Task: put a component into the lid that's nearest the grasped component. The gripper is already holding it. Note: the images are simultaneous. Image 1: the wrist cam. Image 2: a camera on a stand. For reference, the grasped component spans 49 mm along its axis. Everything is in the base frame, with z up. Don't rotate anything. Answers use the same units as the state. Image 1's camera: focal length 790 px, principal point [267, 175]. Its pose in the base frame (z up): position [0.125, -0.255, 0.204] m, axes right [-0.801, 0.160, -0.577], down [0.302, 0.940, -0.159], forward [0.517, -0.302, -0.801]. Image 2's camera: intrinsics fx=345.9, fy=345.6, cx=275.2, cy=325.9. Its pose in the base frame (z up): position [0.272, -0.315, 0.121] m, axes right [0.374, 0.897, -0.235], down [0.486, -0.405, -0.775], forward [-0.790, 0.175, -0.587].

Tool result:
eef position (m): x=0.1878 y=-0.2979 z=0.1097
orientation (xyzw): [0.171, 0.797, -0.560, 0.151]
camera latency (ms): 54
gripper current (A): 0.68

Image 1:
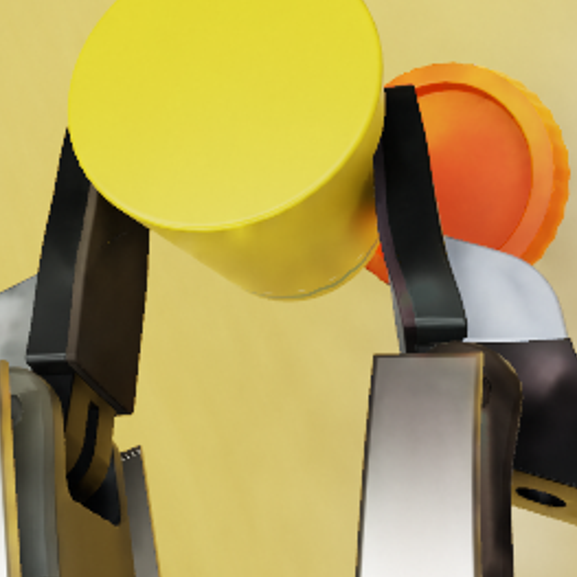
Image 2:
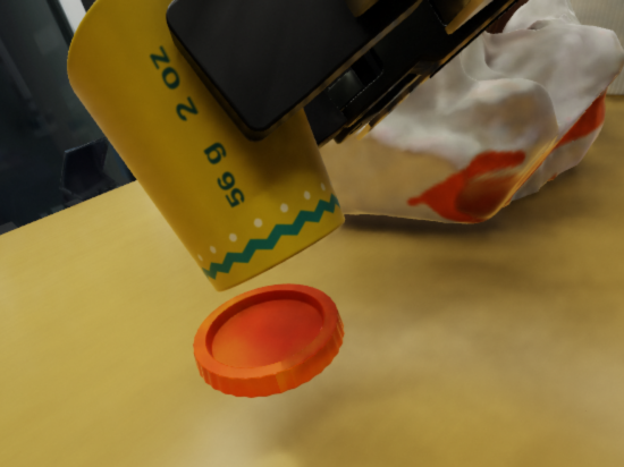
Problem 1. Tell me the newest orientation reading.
[0.171, 0.797, -0.560, 0.151]
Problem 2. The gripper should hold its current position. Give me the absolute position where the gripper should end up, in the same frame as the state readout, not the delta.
x=0.1878 y=-0.2979 z=0.1097
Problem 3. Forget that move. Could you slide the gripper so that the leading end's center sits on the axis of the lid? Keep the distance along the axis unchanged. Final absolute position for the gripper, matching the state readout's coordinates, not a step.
x=0.1708 y=-0.3036 z=0.1097
